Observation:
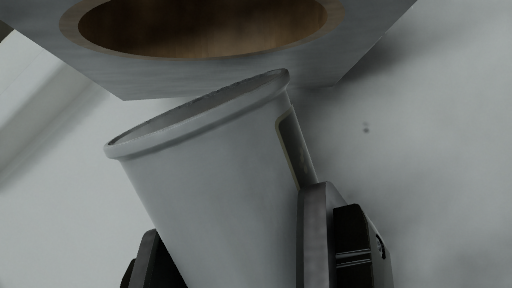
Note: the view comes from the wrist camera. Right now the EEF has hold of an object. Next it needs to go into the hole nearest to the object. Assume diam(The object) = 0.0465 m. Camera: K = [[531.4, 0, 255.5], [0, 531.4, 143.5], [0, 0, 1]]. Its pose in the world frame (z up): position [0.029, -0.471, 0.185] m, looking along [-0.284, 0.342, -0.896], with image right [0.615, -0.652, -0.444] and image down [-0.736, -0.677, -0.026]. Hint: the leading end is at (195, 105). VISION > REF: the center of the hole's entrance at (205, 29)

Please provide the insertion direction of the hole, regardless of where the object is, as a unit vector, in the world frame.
[0.67, 0.74, 0.00]
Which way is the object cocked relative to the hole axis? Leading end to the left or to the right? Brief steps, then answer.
Leading end at (195, 105)
30 mm back along its center line: (244, 217)
If it were straight, that would be at (203, 234)
The difference has a component of 42.4 px to the right
At about 4.2 px/mm, that's 42.4 / 4.2 = 10.1 mm
Its back end leans asin(10.1 / 30) = 20° that way, so its leading end points to the left
So: left
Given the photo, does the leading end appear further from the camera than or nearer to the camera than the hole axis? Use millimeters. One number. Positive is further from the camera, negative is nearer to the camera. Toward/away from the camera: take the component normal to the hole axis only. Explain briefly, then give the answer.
Leading end at (195, 105), hole at (205, 29)
Gap along the axis ≈ 11.9 mm
Pushed straight in, it lands at (191, 55)
Its miss has a component of 25.6 px further from the camera
Scale that way ≈ 1.19 px/mm
Offset = 25.6 / 1.19 = 21.5 mm
So: +21.5
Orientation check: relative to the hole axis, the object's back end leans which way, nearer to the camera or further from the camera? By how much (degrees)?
further, 13°
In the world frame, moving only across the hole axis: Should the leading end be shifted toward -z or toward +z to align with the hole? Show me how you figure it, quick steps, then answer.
Move to the right ≈ 3.3 mm, along [0.63, -0.57, -0.52]
Move further from the camera ≈ -21.5 mm, along [-0.39, 0.35, -0.85]
z: 3.3 × -0.52 + -21.5 × -0.85 = 16.6 mm
So: +z
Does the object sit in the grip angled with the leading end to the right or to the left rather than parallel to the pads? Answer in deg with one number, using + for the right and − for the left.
+1
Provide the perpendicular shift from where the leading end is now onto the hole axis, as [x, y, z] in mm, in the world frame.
[10.5, -9.4, 16.6]
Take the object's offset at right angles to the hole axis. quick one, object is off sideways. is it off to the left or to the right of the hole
to the left
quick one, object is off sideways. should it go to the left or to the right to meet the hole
to the right
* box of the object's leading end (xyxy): [101, 67, 286, 147]
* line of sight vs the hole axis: 74°
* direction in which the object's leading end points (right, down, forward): [-0.38, -0.91, -0.19]
